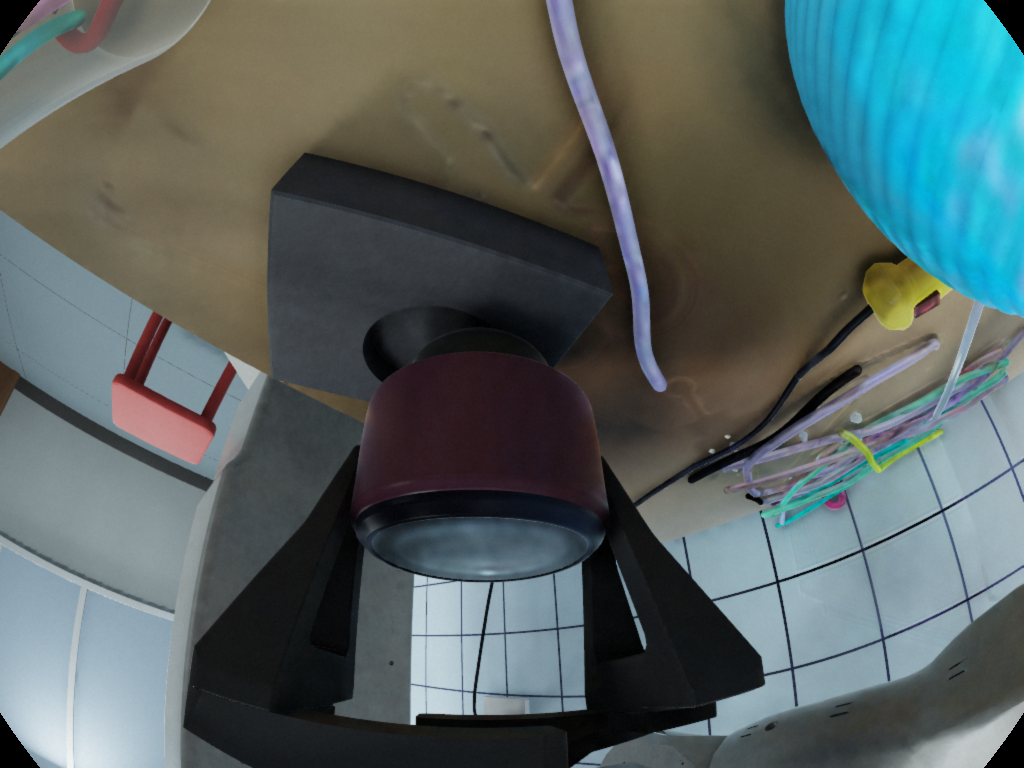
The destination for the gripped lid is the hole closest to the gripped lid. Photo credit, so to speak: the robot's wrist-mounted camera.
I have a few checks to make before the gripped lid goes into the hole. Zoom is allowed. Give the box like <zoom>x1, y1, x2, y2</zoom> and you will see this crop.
<zoom>260, 200, 700, 640</zoom>
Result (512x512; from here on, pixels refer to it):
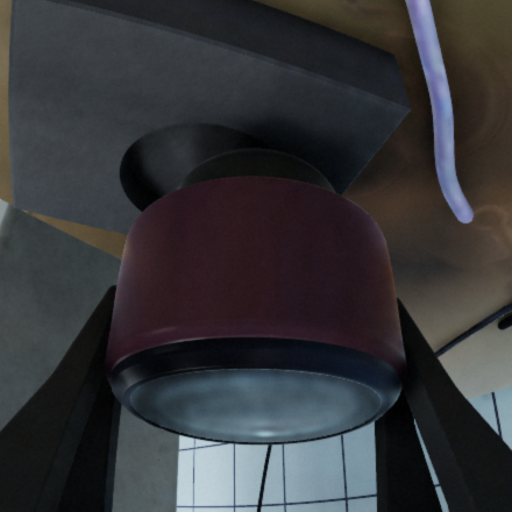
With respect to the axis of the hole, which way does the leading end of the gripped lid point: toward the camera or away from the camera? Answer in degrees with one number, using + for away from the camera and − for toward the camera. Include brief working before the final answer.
If it were straight, the gripped lid would be seen about 52° from end-on
It's seen about 47° from end-on
Its tail end leans 52 - 47 = 5° toward the camera, so its leading end points away from the camera
Answer: 5
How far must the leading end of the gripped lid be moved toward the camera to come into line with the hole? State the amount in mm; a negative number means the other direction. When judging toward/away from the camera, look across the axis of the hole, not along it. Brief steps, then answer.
Leading end at (256, 203), hole at (203, 185)
Gap along the axis ≈ 1.8 mm
Pushed straight in, it lands at (256, 198)
Its miss has a component of 8.8 px away from the camera
Scale that way ≈ 2.13 px/mm
Offset = 8.8 / 2.13 = 4.1 mm
Answer: 4.1
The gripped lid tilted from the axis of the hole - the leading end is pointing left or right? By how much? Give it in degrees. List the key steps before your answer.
Leading end at (256, 203)
50 mm back along its center line: (254, 357)
If it were straight, that would be at (253, 362)
The difference has a component of 0.1 px left
At about 4.11 px/mm, that's 0.1 / 4.11 = 0.0 mm
Its tail end leans asin(0.0 / 50) = 0° that way
Answer: 0°
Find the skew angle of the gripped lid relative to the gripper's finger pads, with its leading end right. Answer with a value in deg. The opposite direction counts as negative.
-1
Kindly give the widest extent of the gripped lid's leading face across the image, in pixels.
153 px
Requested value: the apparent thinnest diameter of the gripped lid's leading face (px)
103 px
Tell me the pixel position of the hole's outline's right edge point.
(289, 191)
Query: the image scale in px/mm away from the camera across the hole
2.2
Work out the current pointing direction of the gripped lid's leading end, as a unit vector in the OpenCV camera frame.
[-0.04, -0.75, 0.66]
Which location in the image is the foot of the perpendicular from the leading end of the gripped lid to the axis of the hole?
(203, 190)
